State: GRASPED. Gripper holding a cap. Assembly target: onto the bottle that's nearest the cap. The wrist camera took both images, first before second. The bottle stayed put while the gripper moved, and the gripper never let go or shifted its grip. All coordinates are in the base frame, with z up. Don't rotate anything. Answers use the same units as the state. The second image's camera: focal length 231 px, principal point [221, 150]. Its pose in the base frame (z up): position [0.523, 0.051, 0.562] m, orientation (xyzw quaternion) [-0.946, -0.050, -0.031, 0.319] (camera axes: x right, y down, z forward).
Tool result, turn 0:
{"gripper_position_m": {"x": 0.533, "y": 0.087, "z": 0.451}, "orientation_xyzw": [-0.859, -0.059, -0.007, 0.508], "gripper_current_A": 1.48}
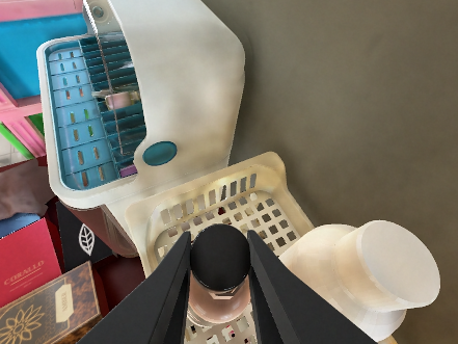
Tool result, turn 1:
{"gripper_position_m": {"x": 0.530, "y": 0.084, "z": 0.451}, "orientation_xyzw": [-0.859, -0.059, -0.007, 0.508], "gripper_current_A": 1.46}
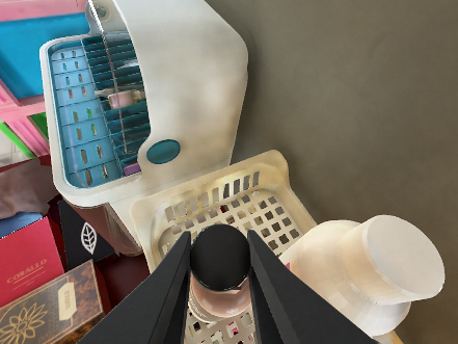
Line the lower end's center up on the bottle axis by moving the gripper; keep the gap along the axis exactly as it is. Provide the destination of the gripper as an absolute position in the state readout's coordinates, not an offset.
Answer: {"x": 0.538, "y": 0.084, "z": 0.451}

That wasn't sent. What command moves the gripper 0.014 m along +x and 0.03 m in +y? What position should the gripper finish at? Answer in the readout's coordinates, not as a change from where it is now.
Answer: {"x": 0.544, "y": 0.114, "z": 0.451}

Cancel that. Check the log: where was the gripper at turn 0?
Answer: {"x": 0.533, "y": 0.087, "z": 0.451}
